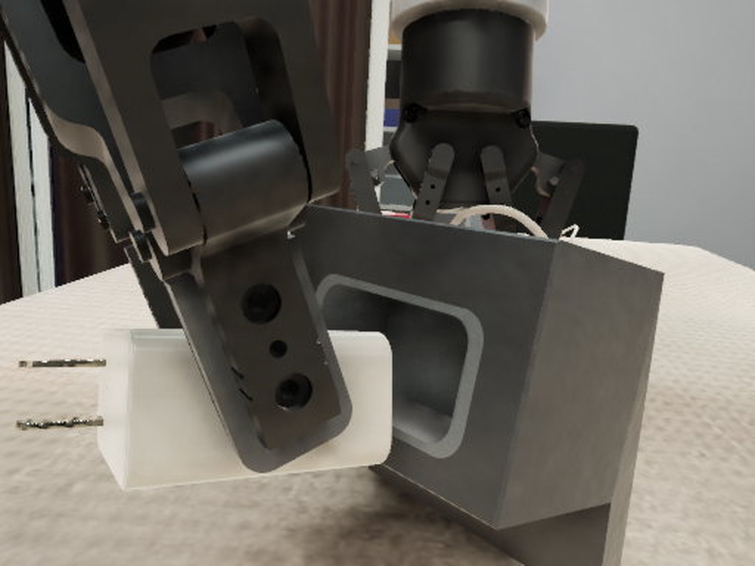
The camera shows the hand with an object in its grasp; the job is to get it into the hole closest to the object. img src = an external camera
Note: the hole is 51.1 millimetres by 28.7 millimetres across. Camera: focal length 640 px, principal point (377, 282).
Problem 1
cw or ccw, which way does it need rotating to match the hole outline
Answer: cw
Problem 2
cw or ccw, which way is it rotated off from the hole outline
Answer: ccw
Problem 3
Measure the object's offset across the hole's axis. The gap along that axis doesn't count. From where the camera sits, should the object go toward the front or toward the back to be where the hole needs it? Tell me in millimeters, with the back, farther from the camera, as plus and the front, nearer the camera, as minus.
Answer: -4.5 mm
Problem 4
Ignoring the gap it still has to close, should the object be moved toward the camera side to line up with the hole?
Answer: Yes
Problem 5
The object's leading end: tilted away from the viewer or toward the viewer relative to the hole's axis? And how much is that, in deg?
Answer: 15° toward
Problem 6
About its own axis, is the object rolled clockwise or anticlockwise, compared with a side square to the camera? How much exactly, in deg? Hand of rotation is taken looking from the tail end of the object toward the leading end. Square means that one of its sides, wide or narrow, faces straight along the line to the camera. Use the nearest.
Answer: 6° clockwise
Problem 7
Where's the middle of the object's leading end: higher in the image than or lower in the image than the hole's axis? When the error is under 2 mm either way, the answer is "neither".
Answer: lower
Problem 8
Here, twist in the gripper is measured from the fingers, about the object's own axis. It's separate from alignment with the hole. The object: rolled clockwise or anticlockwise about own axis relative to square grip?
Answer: anticlockwise
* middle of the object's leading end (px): (341, 388)
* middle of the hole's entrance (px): (379, 356)
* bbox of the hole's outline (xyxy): [306, 280, 473, 451]
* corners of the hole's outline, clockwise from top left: (327, 280), (473, 321), (444, 451), (306, 383)
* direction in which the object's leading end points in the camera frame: [0.88, 0.04, 0.48]
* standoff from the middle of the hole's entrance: 8.0 mm
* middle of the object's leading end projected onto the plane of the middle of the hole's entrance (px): (365, 389)
